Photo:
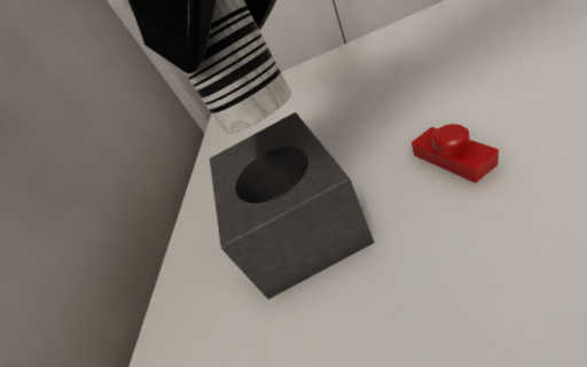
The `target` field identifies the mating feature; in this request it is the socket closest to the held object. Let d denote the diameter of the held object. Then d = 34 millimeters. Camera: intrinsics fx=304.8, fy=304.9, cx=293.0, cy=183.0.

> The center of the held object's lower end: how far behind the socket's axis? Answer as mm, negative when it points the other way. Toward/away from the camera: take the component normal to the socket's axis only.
5.1
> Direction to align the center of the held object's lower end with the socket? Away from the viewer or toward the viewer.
Toward
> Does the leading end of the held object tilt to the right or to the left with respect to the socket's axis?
Right
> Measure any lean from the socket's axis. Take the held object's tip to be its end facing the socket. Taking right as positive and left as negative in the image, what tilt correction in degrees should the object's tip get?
-2°
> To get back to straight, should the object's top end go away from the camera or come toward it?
Toward
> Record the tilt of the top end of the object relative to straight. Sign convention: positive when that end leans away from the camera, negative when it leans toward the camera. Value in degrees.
11°
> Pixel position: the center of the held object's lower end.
(257, 112)
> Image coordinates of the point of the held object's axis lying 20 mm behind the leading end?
(232, 69)
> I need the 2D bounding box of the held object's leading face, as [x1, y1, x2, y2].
[224, 91, 291, 134]
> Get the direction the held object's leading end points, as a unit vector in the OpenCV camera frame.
[0.46, 0.77, 0.44]
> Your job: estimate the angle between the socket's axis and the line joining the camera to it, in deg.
57°
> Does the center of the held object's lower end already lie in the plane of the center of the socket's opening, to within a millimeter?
No
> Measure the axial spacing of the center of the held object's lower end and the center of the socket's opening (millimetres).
27.7 mm
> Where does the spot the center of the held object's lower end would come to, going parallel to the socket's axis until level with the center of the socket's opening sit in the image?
(283, 159)
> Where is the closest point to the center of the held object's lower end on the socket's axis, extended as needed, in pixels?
(243, 125)
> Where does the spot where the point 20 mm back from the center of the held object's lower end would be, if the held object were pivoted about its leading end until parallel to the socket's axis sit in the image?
(234, 69)
